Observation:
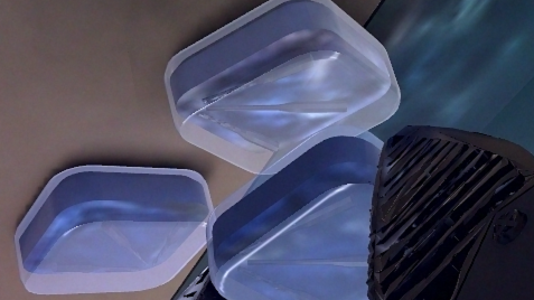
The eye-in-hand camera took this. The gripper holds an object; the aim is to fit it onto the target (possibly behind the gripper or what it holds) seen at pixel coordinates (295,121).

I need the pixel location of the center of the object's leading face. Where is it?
[332, 210]
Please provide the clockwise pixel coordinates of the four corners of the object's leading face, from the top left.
[188, 221], [341, 106], [467, 201], [324, 296]
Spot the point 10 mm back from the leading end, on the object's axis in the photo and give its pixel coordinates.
[340, 254]
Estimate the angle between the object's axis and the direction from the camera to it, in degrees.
49
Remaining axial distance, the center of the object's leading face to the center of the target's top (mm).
20.9 mm
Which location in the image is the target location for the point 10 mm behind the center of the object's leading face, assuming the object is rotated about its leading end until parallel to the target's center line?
[347, 261]
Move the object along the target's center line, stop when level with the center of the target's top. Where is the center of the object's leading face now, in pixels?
[301, 111]
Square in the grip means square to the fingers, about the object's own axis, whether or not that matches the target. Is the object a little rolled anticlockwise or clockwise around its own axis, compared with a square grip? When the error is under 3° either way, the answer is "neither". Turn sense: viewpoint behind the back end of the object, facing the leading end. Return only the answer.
neither
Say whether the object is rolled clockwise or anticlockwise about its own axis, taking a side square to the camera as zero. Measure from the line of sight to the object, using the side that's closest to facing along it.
Anticlockwise
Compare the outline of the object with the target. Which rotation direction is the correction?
Clockwise
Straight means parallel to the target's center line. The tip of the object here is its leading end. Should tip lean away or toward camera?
toward
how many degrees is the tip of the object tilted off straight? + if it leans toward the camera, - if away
-18°
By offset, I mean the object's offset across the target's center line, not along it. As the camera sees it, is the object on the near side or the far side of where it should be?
the near side
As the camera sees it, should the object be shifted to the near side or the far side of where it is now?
the far side
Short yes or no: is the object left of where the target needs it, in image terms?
No
